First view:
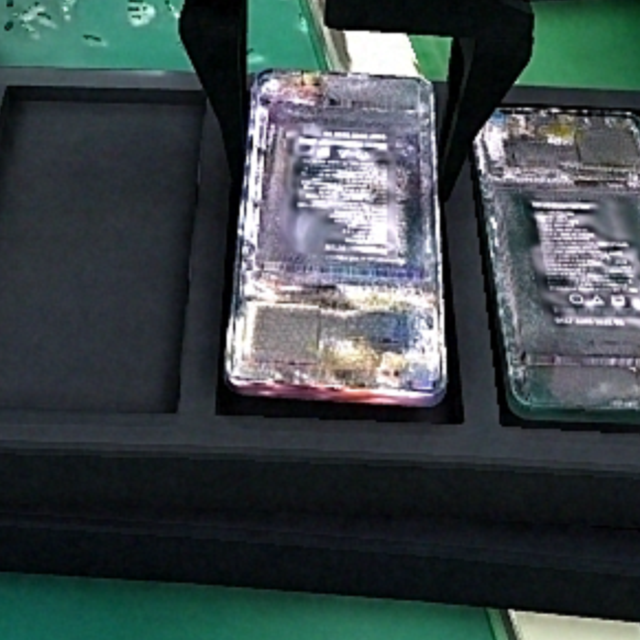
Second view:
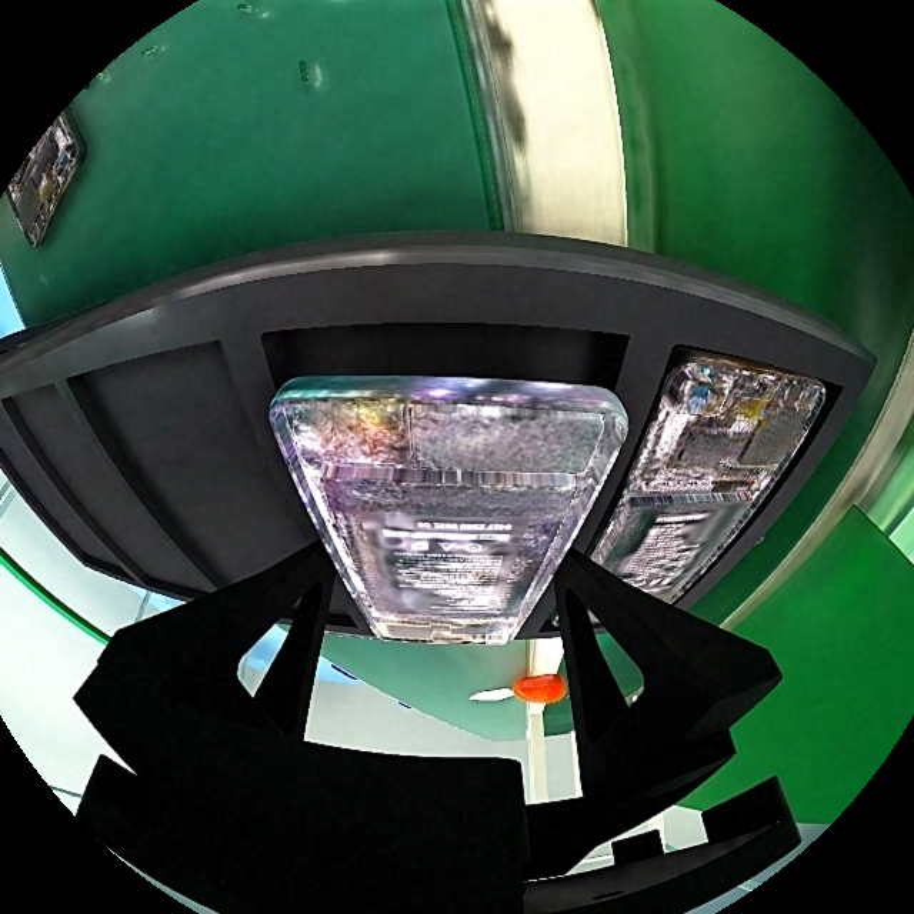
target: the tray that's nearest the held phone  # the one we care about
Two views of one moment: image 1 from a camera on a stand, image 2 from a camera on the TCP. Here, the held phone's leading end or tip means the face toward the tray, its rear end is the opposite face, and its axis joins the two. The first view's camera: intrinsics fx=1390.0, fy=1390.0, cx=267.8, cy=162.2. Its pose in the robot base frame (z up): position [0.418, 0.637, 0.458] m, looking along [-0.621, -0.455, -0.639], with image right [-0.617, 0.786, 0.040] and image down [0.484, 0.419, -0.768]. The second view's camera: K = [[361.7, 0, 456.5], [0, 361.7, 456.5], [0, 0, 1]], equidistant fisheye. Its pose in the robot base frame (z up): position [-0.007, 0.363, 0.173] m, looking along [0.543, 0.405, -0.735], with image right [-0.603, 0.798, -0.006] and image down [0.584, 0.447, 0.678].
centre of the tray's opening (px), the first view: (336, 238)
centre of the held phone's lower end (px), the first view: (338, 225)
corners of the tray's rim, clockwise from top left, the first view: (236, 91), (433, 101), (466, 427), (211, 415)
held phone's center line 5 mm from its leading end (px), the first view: (339, 215)
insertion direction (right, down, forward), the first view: [-0.04, 0.77, 0.64]
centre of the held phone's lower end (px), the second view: (445, 570)
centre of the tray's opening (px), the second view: (444, 554)
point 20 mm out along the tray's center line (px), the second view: (443, 602)
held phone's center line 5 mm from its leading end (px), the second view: (444, 582)
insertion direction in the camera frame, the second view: [0.01, -0.68, 0.74]
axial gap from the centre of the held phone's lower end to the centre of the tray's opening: 6.6 mm
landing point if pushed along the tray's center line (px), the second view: (445, 554)
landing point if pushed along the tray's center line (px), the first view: (337, 238)
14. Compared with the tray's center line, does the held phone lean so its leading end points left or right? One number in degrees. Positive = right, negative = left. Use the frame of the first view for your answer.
0.1
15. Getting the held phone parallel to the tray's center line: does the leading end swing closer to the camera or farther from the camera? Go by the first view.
closer
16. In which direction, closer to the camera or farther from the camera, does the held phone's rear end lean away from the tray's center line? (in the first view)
closer
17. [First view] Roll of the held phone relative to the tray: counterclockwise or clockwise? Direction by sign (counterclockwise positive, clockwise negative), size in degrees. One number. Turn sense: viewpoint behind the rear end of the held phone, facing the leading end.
-1.4
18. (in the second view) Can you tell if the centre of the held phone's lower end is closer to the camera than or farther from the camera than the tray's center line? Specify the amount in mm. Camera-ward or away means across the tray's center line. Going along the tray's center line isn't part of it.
farther, 0.1 mm
